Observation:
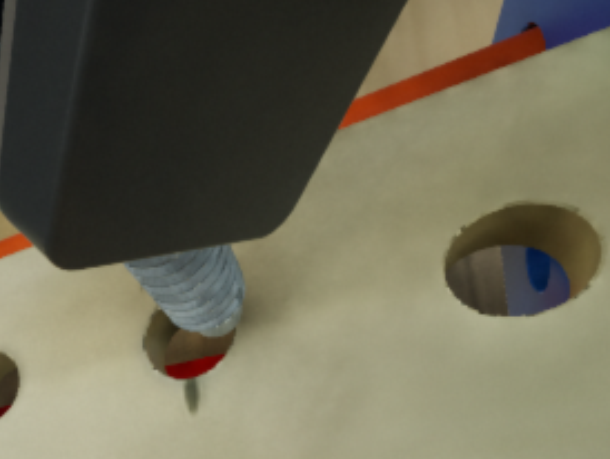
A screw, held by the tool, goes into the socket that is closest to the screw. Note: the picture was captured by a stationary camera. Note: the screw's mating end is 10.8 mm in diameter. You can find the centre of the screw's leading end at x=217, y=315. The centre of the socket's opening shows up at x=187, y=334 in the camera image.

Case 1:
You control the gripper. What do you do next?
Move the screw 5.3 mm to the left and 1.3 mm toward the bottom of the picture. Then push it straight in.
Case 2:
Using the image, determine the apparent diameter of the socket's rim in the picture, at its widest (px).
95
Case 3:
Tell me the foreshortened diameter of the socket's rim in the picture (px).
80
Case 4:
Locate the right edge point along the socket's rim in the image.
x=233, y=325
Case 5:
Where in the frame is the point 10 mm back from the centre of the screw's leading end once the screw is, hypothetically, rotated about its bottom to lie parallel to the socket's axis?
x=199, y=286
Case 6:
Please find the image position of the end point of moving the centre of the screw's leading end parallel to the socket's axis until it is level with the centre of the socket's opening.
x=220, y=320
